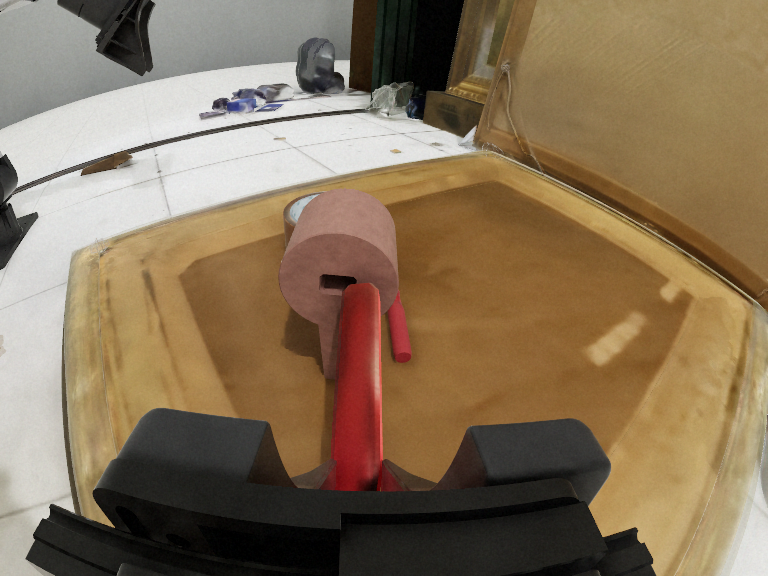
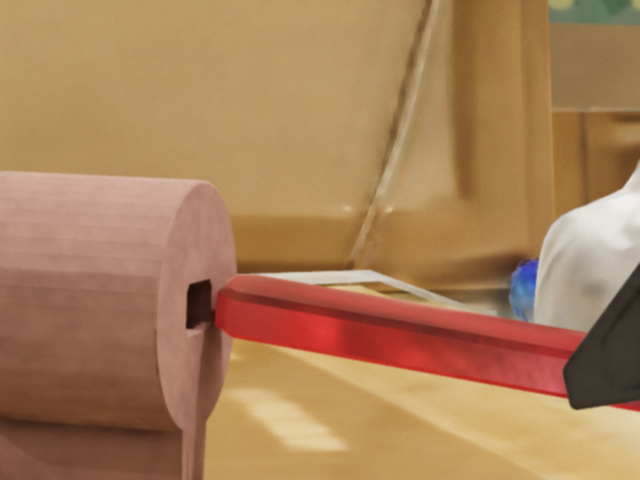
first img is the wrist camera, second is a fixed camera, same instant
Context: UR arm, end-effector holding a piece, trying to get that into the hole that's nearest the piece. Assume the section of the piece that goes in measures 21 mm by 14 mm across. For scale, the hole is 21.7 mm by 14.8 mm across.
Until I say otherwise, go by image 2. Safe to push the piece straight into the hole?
Not yet. Tilt the piece's tail end 6 degrees up in the image, pivoting on its leading end. Turn it 12 degrees clockwise, as seen from its tail end. Move the piece 2.0 mm down in the image and 14.1 mm closer to the camera. Then push it straight in.

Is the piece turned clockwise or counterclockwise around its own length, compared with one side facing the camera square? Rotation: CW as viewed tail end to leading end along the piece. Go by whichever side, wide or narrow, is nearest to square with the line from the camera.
Counterclockwise

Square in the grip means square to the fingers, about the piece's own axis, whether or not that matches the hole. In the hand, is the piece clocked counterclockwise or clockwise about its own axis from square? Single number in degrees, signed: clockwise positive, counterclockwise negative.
-10
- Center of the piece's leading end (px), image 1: (361, 289)
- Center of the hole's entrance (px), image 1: (337, 285)
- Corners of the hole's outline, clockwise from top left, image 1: (319, 273), (357, 277), (355, 296), (319, 293)
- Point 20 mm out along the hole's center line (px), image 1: (334, 307)
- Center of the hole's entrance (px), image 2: (199, 307)
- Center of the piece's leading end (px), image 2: (222, 301)
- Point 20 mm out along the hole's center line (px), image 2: (267, 311)
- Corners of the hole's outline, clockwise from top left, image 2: (187, 284), (211, 278), (210, 329), (185, 337)
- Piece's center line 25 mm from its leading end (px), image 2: (305, 317)
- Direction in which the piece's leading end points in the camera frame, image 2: [-0.96, -0.17, 0.24]
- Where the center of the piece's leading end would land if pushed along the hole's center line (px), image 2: (214, 301)
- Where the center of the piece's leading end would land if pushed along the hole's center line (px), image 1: (361, 287)
